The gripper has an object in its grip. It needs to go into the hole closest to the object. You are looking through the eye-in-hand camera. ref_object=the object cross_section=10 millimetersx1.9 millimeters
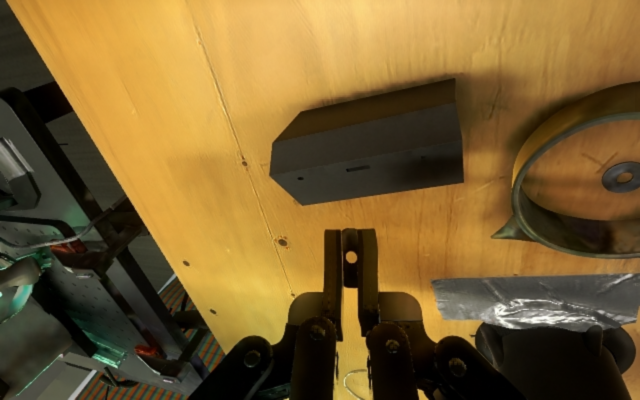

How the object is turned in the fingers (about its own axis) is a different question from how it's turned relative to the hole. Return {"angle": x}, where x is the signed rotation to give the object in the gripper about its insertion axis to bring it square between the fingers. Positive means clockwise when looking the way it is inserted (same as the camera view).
{"angle": -10}
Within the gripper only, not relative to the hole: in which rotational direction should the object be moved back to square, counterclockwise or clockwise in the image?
Counterclockwise
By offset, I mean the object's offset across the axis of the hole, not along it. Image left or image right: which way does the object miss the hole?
Image left
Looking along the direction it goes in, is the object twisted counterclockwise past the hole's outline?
No.
